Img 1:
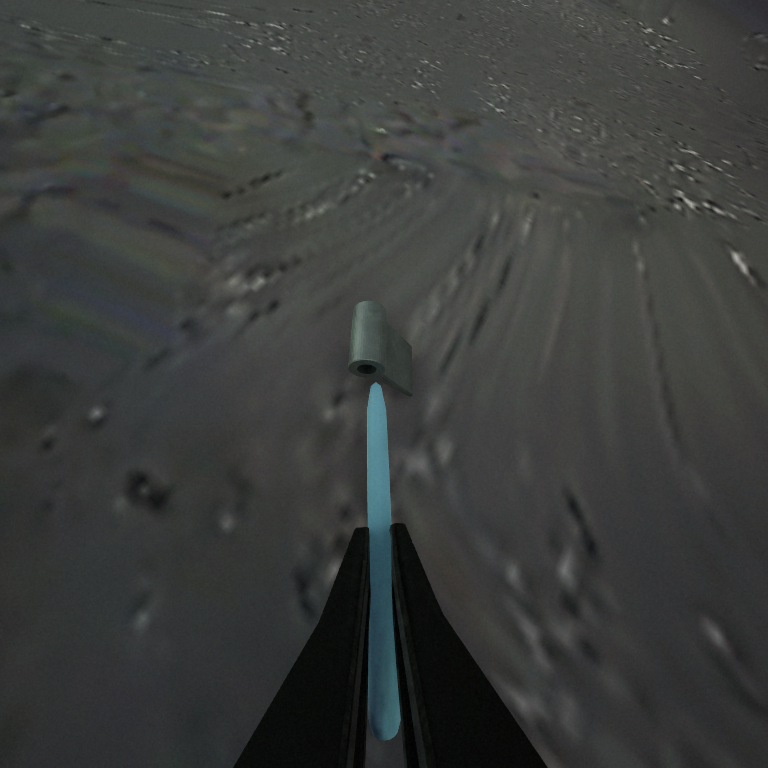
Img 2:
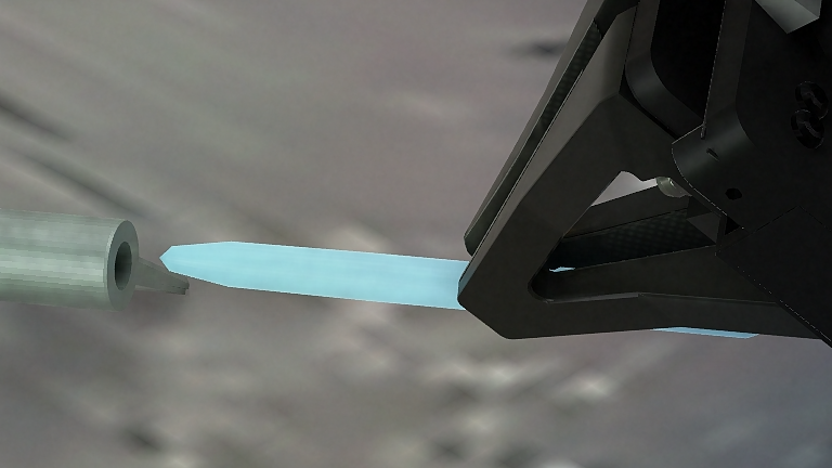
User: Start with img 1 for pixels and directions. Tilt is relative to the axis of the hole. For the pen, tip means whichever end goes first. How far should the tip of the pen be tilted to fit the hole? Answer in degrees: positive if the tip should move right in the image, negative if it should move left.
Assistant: +4°
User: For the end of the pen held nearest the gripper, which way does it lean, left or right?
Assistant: right
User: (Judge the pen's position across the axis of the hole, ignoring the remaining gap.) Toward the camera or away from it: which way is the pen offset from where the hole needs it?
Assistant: Away
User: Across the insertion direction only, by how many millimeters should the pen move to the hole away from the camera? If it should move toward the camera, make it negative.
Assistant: -1.3 mm
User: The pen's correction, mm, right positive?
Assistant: -4.2 mm
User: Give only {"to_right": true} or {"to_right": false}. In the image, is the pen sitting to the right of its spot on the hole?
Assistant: {"to_right": true}
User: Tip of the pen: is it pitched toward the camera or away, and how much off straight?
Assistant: Toward, 4°
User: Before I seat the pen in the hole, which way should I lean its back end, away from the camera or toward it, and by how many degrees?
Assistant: Toward the camera, by 4 degrees.
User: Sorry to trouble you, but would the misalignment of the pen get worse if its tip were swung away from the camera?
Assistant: No
